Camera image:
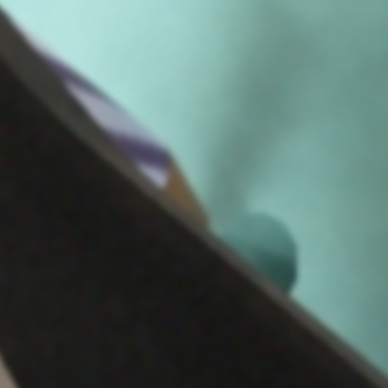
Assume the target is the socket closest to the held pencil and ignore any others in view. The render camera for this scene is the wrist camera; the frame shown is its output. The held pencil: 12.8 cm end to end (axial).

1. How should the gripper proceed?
Swing the held pencil's back end 12° down in the image and 2° farther from the camera, pivoting on its leading end. Shift the held pencil 1.3 mm down in the image and 4.3 mm closer to the camera. Then push it straight in.
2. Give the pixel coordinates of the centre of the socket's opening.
[252, 266]
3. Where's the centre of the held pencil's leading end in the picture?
[195, 226]
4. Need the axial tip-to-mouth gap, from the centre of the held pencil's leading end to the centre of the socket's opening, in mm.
2.9
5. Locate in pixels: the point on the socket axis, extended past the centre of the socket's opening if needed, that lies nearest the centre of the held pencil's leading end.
[227, 256]
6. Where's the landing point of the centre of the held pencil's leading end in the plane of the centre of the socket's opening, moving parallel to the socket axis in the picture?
[219, 236]
